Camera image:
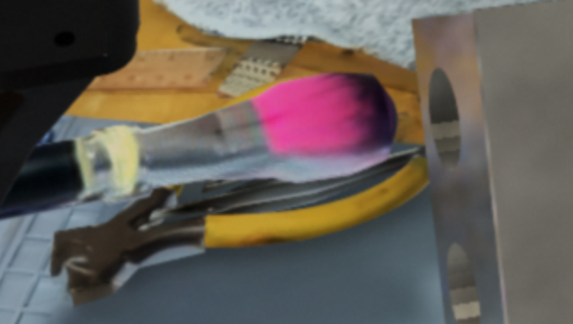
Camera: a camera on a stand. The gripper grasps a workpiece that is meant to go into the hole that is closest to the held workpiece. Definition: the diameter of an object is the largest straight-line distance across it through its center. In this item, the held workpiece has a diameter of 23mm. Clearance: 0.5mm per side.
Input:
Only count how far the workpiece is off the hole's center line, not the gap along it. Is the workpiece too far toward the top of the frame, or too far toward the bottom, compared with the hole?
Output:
Too far toward the top

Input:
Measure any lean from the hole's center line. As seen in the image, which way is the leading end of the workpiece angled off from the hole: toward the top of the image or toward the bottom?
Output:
top

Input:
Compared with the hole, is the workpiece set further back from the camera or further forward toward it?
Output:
Further forward

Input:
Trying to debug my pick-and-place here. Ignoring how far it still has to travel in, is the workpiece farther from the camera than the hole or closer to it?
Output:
Closer

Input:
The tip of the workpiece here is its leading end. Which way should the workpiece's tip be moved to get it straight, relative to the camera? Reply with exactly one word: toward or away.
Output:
toward
